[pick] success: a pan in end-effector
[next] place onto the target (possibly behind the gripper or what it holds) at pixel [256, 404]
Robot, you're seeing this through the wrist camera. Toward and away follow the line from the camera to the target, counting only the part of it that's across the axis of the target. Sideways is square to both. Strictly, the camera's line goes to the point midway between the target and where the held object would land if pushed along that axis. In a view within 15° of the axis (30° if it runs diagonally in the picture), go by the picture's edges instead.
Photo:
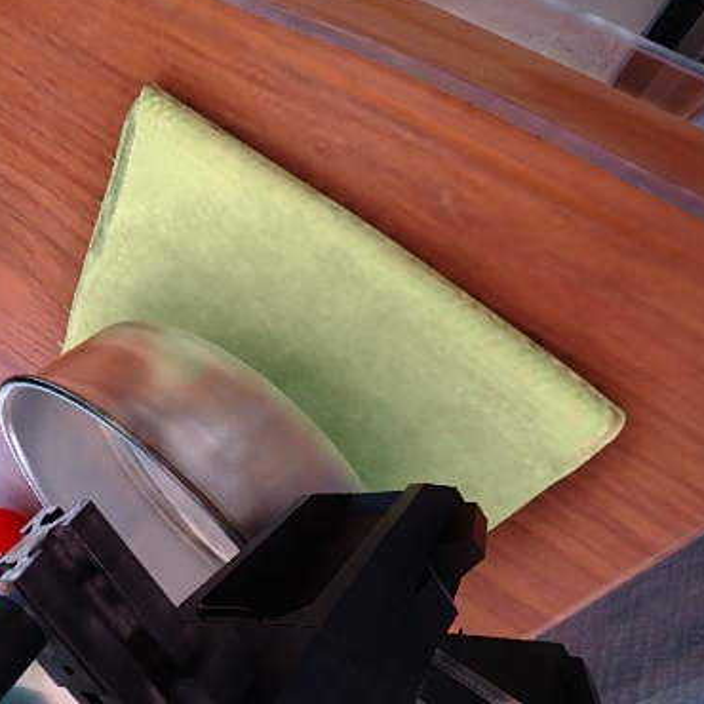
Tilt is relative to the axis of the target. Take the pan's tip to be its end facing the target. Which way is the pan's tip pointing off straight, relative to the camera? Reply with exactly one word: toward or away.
toward

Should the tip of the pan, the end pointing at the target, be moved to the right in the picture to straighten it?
No

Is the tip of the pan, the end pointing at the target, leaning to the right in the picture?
Yes

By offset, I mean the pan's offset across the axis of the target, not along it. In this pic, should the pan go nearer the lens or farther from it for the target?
Nearer

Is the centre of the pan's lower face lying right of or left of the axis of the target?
Right
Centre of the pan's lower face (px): x=235, y=472
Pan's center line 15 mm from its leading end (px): x=192, y=517
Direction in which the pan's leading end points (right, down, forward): [0.66, -0.57, 0.49]
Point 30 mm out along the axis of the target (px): x=185, y=492
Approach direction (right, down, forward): [0.54, -0.52, 0.66]
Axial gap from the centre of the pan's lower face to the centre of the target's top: 10.2 mm
